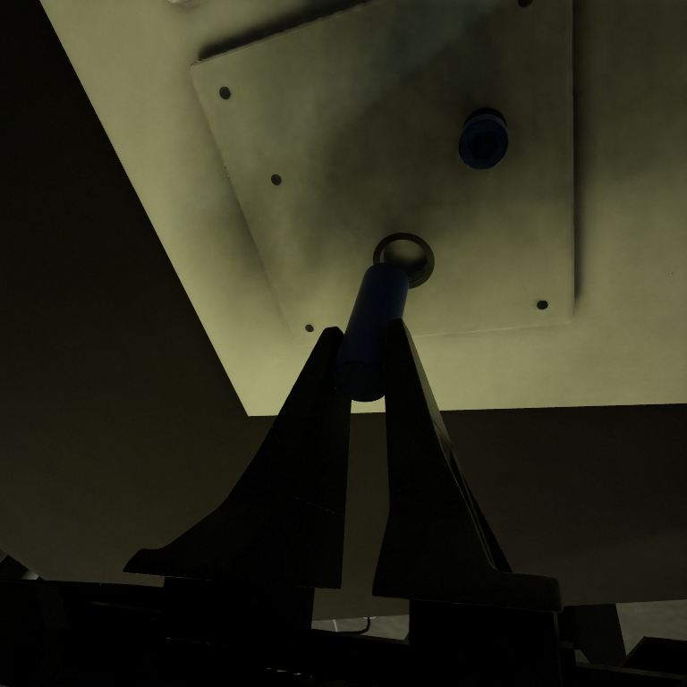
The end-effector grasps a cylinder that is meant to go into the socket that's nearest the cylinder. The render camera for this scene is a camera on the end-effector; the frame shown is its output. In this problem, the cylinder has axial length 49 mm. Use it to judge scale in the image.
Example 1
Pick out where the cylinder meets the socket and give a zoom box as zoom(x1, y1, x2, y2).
zoom(300, 160, 520, 380)
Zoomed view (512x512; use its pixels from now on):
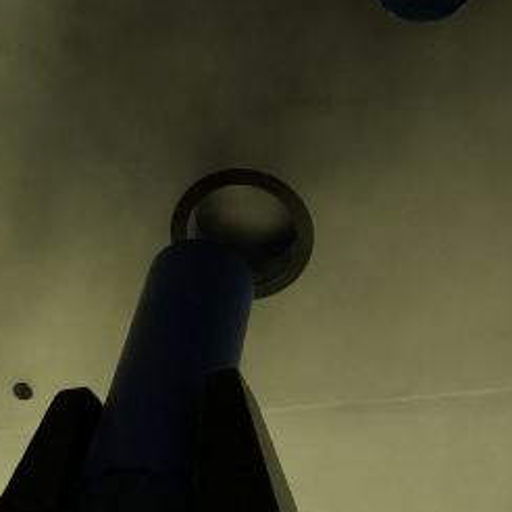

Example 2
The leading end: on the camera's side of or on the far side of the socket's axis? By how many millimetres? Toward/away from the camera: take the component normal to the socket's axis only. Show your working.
Leading end at (201,283), socket at (241,237)
Gap along the axis ≈ 10.4 mm
Pushed straight in, it lands at (212,251)
Its miss has a component of 23.2 px away from the camera
Scale that way ≈ 5.79 px/mm
Offset = 23.2 / 5.79 = 4.0 mm
Answer: Far side, 4.0 mm

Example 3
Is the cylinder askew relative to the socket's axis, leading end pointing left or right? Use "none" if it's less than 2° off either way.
Left

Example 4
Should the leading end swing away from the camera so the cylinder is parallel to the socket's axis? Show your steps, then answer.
Leading end at (201,283)
30 mm back along its center line: (166,413)
If it were straight, that would be at (161,393)
The difference has a component of 18.0 px away from the camera
At about 6.25 px/mm, that's 18.0 / 6.25 = 2.9 mm
Its rear end leans asin(2.9 / 30) = 6° that way, so its leading end points towards the camera
Answer: Yes
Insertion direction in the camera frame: [0.24, -0.58, 0.78]
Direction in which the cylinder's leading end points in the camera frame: [0.22, -0.66, 0.72]
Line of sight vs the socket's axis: 27°
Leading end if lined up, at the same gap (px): (231,267)
